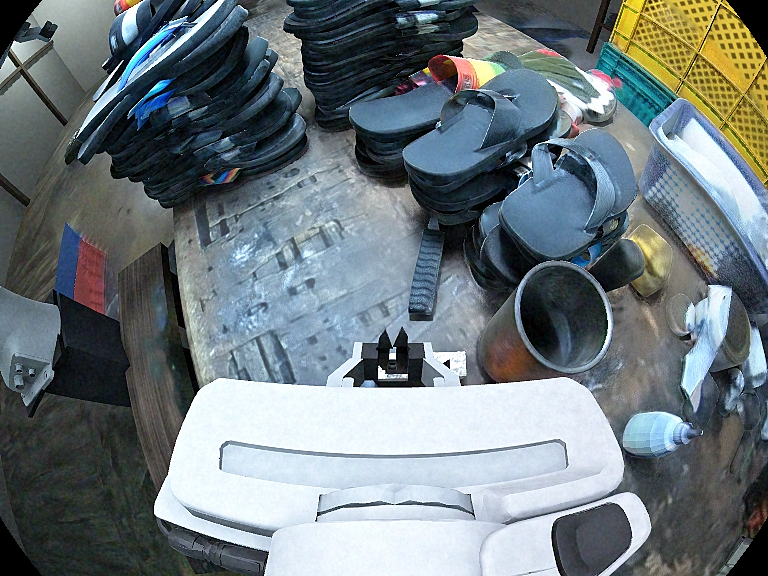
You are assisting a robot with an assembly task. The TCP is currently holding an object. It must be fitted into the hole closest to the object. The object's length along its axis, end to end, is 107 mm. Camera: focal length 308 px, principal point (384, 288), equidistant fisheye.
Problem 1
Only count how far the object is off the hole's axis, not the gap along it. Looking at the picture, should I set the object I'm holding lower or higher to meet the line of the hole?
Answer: higher
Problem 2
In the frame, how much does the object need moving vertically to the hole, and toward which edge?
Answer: 2.0 mm, toward the top edge
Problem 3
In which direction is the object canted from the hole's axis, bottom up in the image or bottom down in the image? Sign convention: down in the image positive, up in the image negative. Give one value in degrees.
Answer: 3
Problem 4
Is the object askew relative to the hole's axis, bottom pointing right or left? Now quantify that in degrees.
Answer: 3° left
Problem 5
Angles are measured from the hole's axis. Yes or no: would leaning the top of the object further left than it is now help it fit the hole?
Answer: yes
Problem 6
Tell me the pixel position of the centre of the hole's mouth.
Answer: (399, 366)
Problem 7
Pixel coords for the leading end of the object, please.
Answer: (391, 367)
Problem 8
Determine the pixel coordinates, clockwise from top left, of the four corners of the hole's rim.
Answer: (385, 359), (412, 359), (412, 373), (385, 373)
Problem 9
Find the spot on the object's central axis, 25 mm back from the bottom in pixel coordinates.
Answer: (392, 361)
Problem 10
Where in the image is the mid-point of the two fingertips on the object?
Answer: (392, 349)
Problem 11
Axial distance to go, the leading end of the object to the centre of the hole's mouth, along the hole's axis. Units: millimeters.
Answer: Can't tell exactly when looking along the axis: probably 0 to 24 mm. A side view would settle it.
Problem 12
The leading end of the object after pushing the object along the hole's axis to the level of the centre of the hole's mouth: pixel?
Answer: (392, 369)
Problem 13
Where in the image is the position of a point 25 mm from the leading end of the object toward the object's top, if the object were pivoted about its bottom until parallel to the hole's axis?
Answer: (390, 363)
